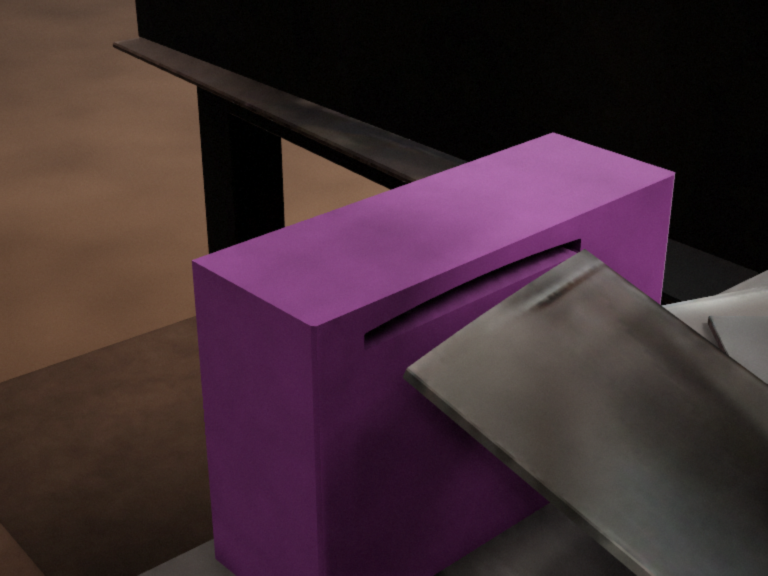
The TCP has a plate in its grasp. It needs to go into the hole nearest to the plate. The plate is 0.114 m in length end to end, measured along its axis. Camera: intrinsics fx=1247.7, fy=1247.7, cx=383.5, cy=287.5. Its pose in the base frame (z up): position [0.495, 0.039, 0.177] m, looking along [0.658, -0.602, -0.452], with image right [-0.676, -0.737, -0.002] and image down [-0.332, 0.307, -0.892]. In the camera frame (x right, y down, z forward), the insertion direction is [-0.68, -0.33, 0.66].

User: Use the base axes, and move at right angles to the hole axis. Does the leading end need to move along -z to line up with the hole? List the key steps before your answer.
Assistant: Move down in the image ≈ -1.6 mm, along [0.00, 0.57, -0.82]
Move farther from the camera ≈ 0.5 mm, along [0.00, -0.82, -0.57]
z: -1.6 × -0.82 + 0.5 × -0.57 = 1.0 mm
=> no
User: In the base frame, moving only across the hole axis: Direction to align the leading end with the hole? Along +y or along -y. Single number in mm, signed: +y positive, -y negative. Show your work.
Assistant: Move down in the image ≈ -1.6 mm, along [0.00, 0.57, -0.82]
Move farther from the camera ≈ 0.5 mm, along [0.00, -0.82, -0.57]
y: -1.6 × 0.57 + 0.5 × -0.82 = -1.3 mm
=> -1.3
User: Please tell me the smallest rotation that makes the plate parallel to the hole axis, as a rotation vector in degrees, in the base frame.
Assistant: [0, 22, -8]
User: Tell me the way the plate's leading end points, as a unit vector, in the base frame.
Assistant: [0.92, 0.14, 0.37]
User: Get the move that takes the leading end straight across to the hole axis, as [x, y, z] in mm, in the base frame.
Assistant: [0.0, -1.3, 1.1]
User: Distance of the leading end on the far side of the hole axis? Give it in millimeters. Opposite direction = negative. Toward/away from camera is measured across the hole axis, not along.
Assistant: -0.5
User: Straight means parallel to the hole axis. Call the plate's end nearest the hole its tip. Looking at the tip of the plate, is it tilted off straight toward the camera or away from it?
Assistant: Toward
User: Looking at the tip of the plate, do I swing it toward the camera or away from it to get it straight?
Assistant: Away
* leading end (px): (502, 306)
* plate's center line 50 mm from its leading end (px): (714, 472)
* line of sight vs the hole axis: 53°
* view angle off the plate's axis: 74°
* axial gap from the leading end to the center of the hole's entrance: 7.0 mm
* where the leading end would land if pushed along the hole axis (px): (476, 293)
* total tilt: 23°
